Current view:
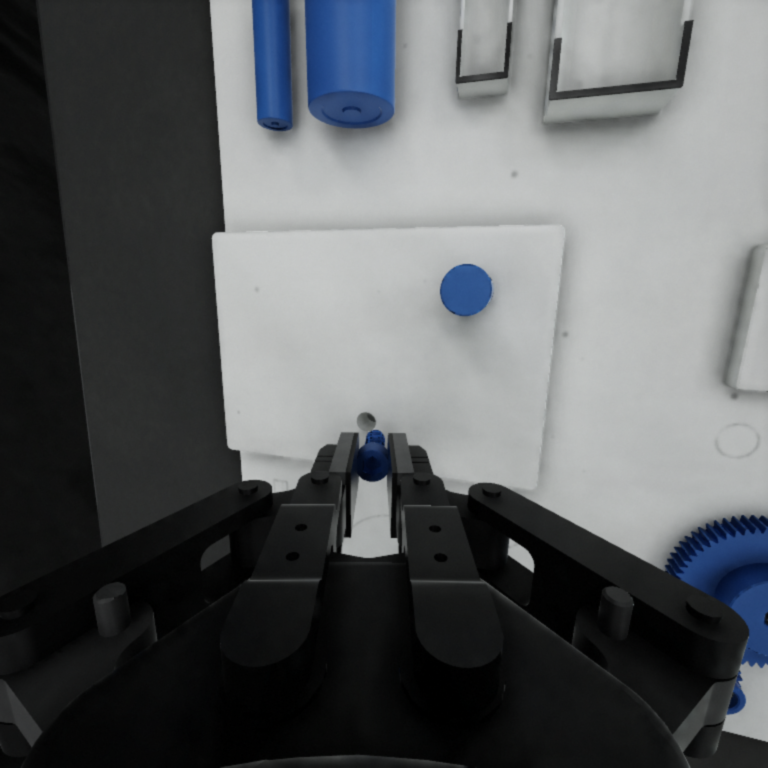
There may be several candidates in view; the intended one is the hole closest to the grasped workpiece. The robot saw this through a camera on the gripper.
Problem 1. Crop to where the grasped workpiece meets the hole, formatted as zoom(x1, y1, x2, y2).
zoom(320, 390, 430, 500)
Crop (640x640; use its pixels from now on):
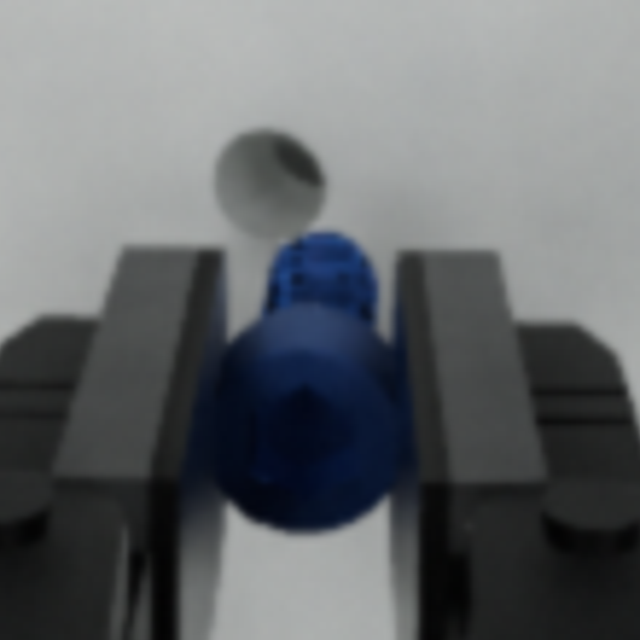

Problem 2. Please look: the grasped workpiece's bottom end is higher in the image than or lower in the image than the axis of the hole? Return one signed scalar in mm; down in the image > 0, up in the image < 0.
4

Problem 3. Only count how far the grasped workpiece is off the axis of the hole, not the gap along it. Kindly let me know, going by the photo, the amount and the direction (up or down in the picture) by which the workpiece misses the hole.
Down, 4 mm

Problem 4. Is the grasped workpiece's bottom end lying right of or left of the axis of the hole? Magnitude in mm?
Right, 7 mm

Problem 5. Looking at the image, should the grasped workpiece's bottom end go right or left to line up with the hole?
Left

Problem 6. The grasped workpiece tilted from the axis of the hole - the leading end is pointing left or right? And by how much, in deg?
Left, 14°

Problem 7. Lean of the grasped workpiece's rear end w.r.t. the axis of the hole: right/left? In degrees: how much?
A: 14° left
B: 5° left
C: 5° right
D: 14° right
D

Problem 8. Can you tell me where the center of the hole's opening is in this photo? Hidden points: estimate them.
(268, 186)

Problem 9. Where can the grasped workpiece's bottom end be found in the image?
(323, 282)

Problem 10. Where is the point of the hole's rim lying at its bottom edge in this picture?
(268, 241)

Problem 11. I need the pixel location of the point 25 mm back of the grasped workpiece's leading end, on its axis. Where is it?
(306, 423)

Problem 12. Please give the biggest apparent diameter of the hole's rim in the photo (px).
115 px

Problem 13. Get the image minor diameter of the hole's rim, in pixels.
103 px

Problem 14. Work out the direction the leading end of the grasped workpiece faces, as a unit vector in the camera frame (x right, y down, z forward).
[0.02, -0.23, 0.97]

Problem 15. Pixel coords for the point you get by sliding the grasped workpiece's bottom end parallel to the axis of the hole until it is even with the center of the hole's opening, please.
(356, 243)
